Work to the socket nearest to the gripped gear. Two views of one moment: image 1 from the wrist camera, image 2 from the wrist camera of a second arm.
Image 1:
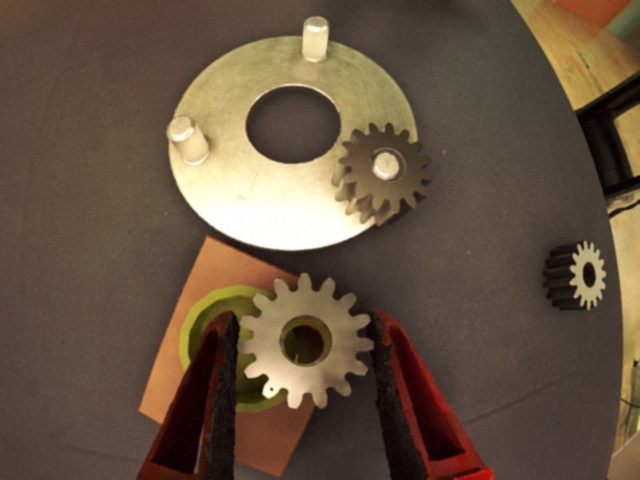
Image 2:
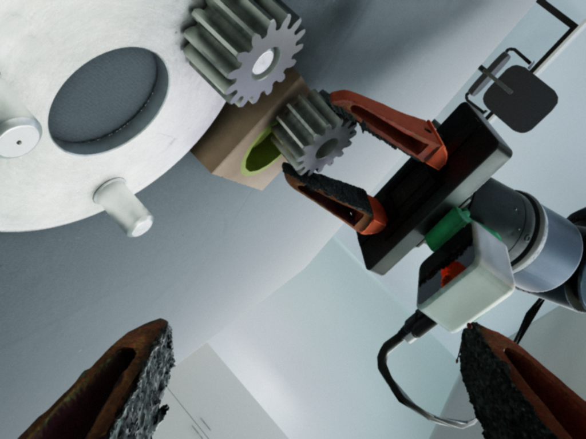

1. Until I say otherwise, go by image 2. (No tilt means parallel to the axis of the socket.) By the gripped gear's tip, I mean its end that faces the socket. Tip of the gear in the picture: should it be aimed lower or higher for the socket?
lower
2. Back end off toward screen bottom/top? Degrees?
Toward screen bottom, 4.8°
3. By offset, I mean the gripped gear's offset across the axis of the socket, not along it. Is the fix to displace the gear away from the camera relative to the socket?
Yes
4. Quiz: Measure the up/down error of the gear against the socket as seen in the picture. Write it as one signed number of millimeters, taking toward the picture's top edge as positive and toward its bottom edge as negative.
+21.3 mm
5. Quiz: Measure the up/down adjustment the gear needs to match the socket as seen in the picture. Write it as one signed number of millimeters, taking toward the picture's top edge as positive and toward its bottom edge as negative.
-21.3 mm
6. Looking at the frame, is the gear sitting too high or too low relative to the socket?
Too high
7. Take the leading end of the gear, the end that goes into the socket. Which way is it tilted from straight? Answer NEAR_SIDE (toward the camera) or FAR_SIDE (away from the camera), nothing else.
FAR_SIDE
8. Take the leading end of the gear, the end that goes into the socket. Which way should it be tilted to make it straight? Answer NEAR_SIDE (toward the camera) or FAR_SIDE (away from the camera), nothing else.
NEAR_SIDE
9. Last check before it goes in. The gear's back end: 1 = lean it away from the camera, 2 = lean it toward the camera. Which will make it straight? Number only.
1
